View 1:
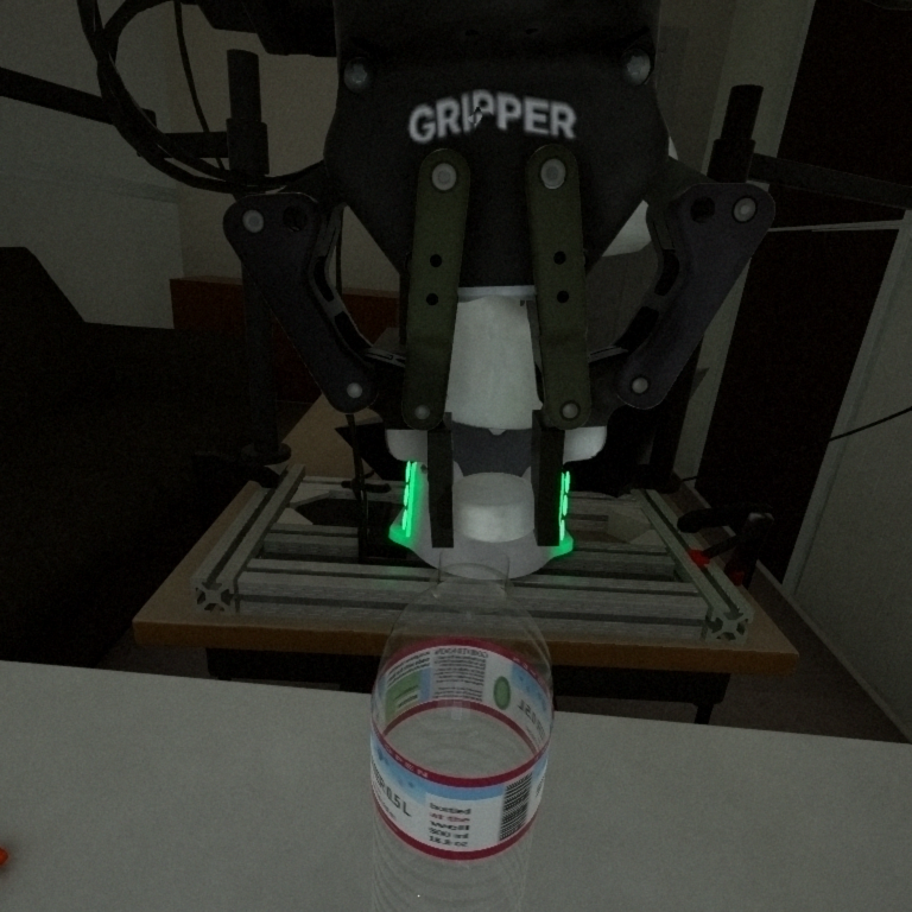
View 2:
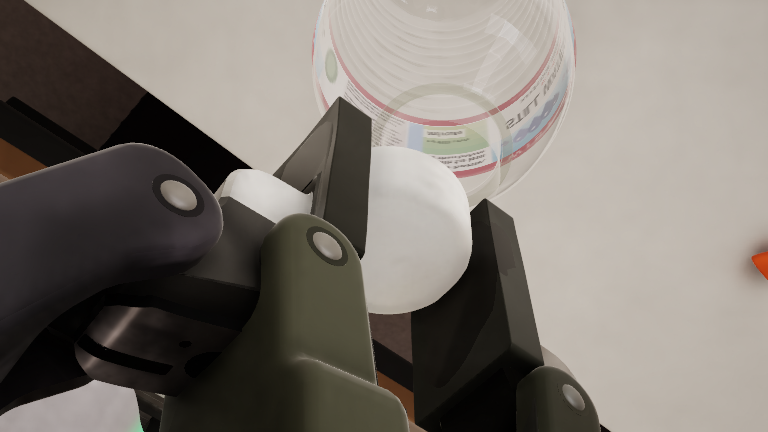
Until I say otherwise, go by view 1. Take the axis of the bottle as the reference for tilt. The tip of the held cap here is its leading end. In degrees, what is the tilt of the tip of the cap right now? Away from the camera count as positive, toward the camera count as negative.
+2°
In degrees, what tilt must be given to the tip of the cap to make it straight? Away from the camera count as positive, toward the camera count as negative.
-2°
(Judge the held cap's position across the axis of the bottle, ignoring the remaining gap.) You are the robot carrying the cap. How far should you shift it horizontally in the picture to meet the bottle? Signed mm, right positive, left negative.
-4.3 mm
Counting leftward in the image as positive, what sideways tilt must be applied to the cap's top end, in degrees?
-5°
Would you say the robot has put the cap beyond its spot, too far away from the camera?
Yes
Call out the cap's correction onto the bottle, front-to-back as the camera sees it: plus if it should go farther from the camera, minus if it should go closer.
-7.8 mm
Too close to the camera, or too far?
Too far.
